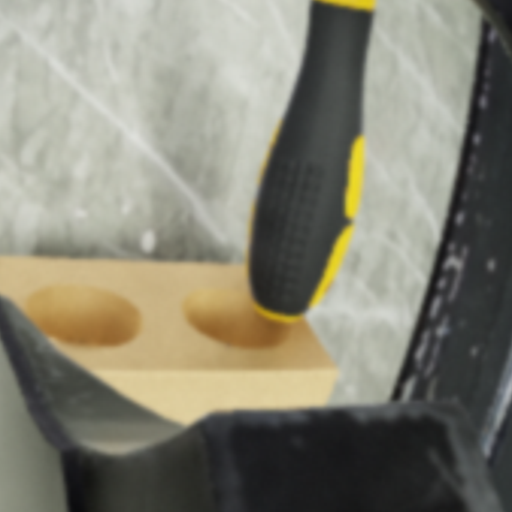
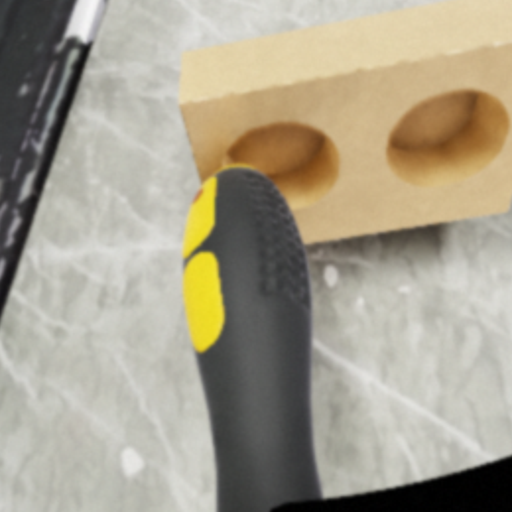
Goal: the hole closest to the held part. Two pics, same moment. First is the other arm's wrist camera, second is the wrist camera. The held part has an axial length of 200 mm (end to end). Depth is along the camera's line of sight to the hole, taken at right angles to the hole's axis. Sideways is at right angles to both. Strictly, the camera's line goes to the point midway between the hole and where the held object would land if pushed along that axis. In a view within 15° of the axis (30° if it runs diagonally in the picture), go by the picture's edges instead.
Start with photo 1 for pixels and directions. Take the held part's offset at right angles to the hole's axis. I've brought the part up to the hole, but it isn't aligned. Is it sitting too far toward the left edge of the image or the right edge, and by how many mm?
The right edge, 12.4 mm
